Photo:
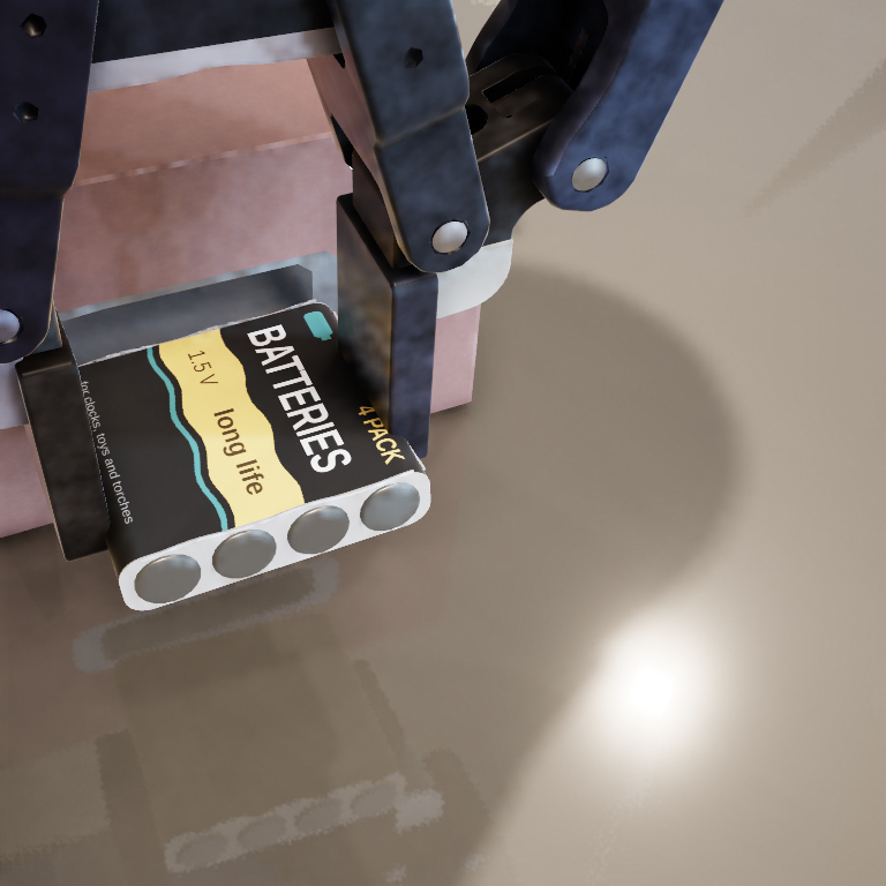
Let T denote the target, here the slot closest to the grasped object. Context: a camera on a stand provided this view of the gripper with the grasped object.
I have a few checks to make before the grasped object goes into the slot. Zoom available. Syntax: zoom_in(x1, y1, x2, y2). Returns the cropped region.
zoom_in(0, 170, 500, 670)
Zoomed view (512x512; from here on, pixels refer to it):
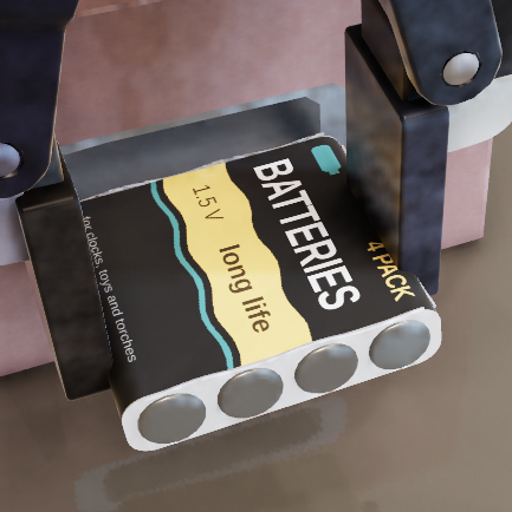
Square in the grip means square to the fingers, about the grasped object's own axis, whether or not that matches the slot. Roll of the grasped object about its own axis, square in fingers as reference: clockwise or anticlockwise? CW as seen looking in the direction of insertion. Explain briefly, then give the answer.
Across its leading end, its midline runs from [60, 229] to [339, 152]
Square in the fingers, that would run from [59, 225] to [339, 156]
So it's rolled about 2° anticlockwise
Answer: anticlockwise
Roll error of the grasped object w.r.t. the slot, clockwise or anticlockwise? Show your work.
Across its leading end, its midline runs from [60, 229] to [339, 152]
Matched to the slot, that would run from [58, 221] to [340, 160]
So it's rolled about 4° anticlockwise
Answer: anticlockwise
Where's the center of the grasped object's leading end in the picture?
[204, 190]
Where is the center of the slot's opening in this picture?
[188, 154]
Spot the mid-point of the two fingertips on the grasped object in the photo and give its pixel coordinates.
[243, 292]
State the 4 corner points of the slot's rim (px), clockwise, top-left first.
[39, 158], [319, 93], [320, 150], [52, 217]
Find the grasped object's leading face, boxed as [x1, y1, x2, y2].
[58, 131, 339, 250]
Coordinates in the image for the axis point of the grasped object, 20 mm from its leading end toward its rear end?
[241, 272]
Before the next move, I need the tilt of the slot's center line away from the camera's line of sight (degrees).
40
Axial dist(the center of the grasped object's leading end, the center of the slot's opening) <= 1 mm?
no
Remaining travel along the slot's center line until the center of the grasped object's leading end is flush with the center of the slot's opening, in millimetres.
9.4 mm
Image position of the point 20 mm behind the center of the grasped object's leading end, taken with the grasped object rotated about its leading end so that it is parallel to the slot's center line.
[247, 270]
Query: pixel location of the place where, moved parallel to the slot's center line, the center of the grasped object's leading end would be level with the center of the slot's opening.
[185, 155]
